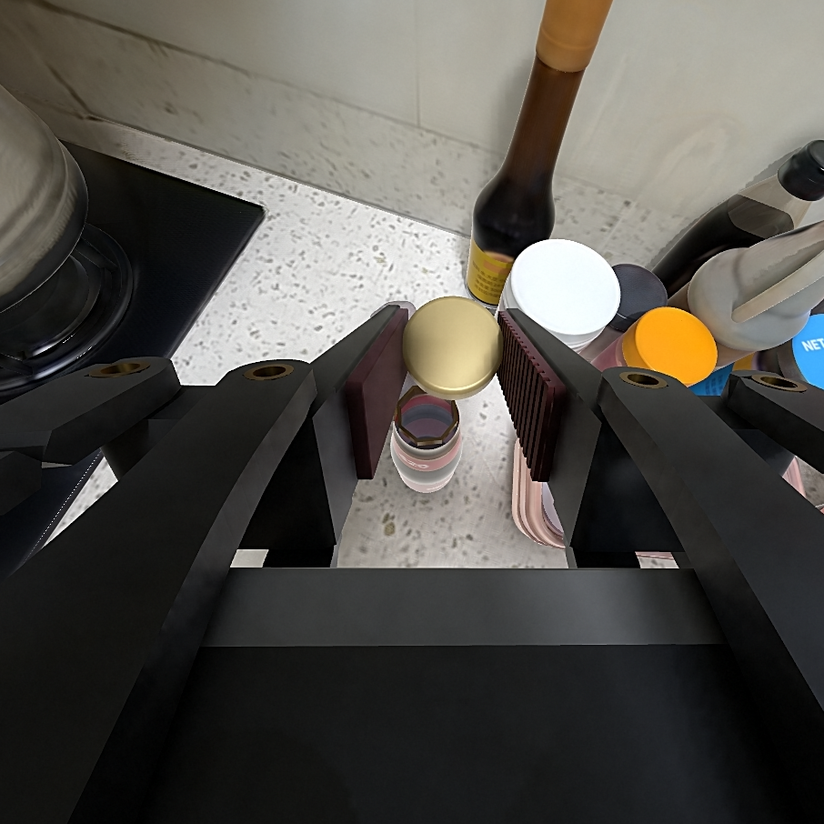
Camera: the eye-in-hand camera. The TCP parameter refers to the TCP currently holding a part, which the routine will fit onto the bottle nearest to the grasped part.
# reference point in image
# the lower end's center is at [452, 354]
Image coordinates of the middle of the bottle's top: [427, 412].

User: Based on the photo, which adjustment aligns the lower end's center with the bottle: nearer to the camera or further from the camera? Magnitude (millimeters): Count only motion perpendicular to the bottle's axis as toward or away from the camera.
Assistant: nearer, 12.3 mm

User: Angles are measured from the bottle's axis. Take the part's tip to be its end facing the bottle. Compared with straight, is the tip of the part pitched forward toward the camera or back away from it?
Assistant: The tip is pitched back away from the camera.

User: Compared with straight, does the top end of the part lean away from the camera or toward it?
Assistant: toward

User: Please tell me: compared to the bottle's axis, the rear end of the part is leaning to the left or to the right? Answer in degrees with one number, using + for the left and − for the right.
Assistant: 3

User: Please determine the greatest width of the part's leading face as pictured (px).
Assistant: 94 px

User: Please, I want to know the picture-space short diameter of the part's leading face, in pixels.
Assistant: 90 px

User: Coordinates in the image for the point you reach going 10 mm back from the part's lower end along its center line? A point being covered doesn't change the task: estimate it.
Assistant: [453, 344]

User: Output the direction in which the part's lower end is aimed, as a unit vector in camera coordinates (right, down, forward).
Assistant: [-0.03, 0.15, 0.99]

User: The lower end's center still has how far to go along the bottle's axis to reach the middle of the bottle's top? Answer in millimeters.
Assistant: 35.0 mm

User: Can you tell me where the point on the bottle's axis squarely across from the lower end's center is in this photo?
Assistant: [427, 383]

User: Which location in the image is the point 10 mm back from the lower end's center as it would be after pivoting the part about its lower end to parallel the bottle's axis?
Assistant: [454, 340]

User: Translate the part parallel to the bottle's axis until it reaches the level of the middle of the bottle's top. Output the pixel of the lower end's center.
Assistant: [446, 388]

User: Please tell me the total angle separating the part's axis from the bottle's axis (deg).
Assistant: 10 deg
